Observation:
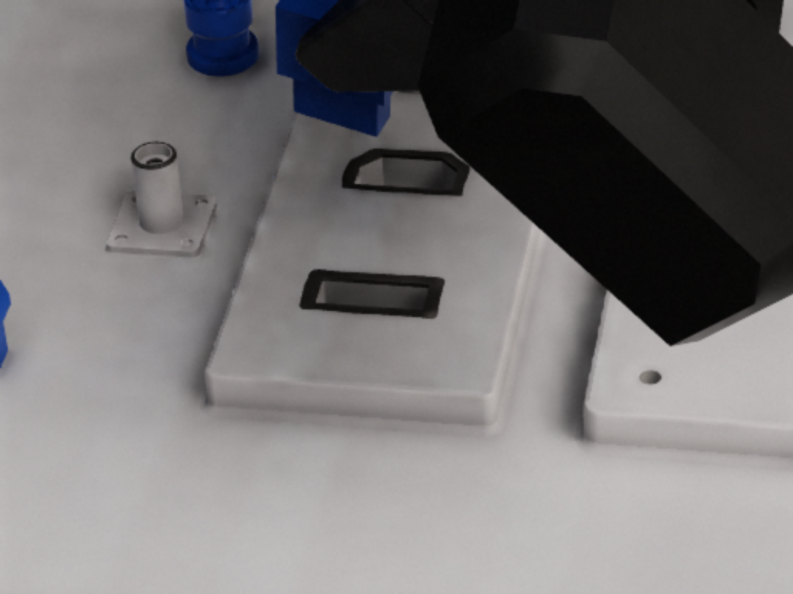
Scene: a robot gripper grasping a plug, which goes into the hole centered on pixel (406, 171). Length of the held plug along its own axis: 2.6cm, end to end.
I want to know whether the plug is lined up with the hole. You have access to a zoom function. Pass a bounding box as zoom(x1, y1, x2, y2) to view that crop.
zoom(110, 0, 430, 320)
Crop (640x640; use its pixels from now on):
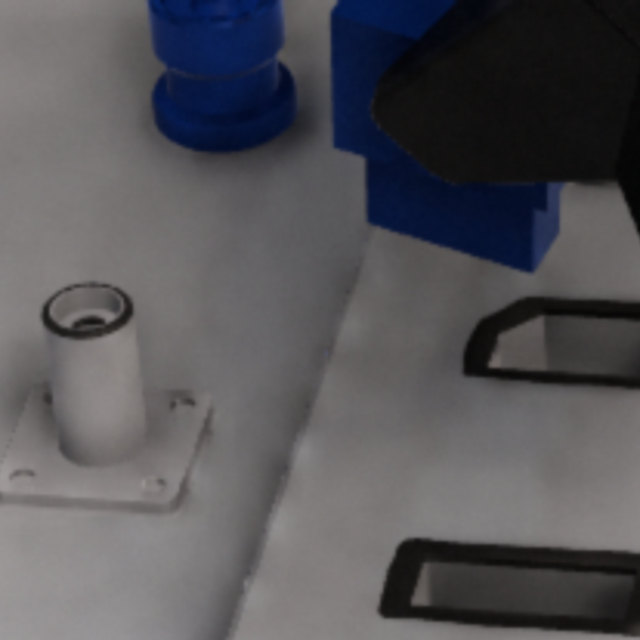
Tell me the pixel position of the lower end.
(467, 220)
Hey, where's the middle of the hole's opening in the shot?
(591, 343)
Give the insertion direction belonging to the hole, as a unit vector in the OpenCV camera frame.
[0.05, 0.79, 0.61]
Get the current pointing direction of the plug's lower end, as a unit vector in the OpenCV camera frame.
[-0.01, 0.69, 0.72]
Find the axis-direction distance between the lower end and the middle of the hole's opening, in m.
0.0150 m
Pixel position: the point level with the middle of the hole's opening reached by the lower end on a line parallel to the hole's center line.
(477, 354)
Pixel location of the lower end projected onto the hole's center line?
(583, 210)
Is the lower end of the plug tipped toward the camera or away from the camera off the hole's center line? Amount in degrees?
away, 8.3 deg
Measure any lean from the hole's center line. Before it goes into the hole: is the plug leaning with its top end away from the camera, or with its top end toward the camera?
toward
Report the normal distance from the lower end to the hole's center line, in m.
0.0105 m
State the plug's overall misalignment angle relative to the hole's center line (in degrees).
8.9 deg
